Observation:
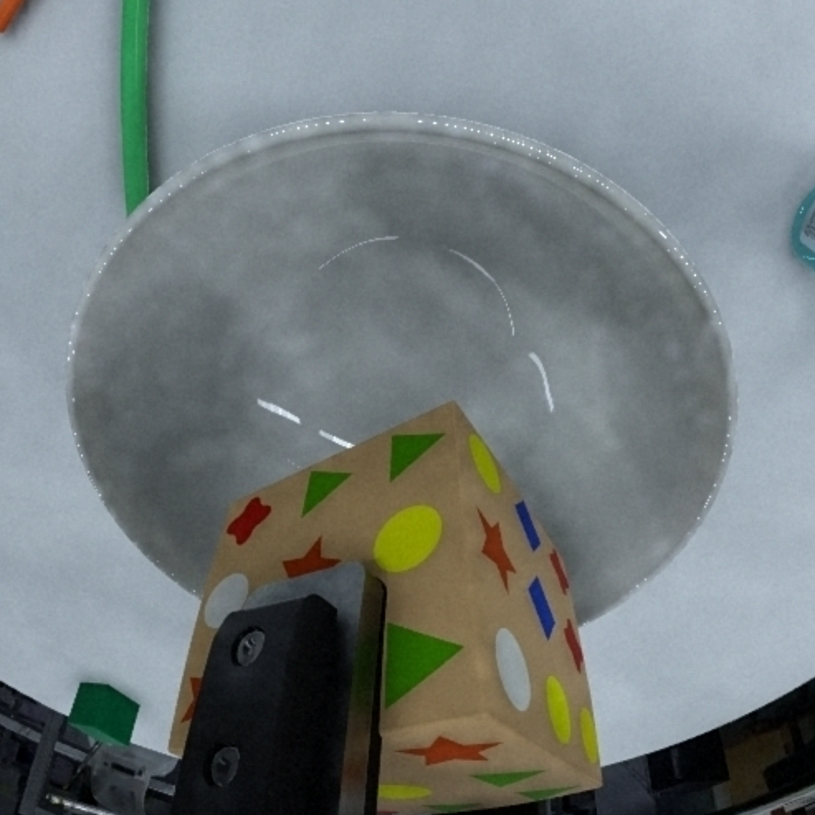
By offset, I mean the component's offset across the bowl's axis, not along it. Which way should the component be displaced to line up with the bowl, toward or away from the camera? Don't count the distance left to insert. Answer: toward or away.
toward
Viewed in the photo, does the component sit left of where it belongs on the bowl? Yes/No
No
